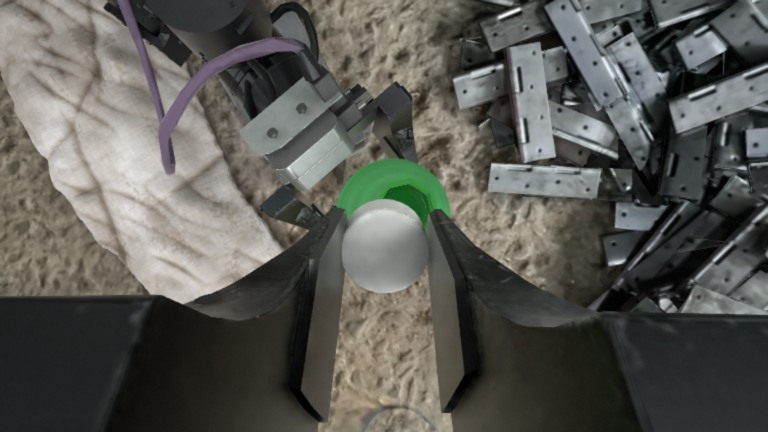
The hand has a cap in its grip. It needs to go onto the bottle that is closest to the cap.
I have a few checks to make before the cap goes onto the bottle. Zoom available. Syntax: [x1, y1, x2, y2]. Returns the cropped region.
[280, 80, 490, 290]
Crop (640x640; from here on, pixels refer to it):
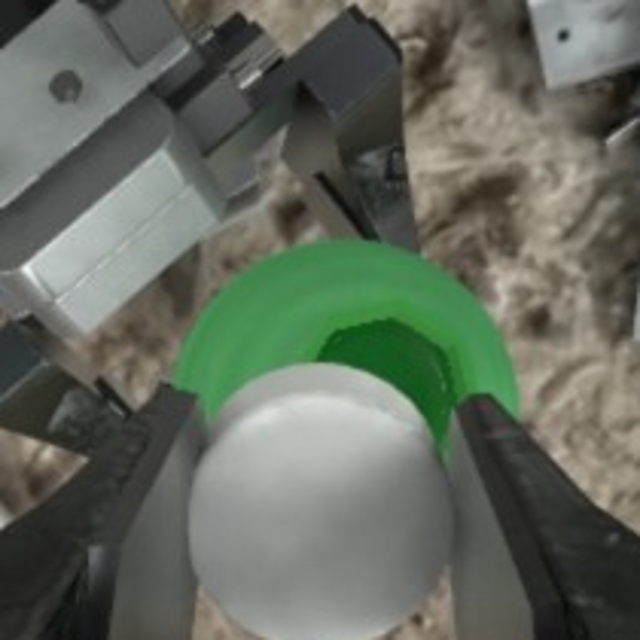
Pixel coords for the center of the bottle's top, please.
x=386, y=393
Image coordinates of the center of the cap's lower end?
x=317, y=482
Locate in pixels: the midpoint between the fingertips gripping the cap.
x=321, y=383
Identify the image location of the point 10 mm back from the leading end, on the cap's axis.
x=319, y=510
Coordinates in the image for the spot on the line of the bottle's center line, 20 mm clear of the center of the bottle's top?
x=400, y=386
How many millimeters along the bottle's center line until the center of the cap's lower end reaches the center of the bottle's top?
Unclear when looking along the axis: probably 3 to 20 mm. A look from the side would help.
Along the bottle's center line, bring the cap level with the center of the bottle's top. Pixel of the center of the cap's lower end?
x=316, y=480
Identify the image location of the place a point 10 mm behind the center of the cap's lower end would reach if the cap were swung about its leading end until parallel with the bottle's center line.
x=320, y=485
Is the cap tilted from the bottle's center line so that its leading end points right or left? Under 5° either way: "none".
none
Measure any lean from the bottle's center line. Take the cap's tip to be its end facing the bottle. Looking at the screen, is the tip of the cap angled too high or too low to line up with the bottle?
Too high
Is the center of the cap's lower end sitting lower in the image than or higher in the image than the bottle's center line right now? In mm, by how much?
11.0 mm lower
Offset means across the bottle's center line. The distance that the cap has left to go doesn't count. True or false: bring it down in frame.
False
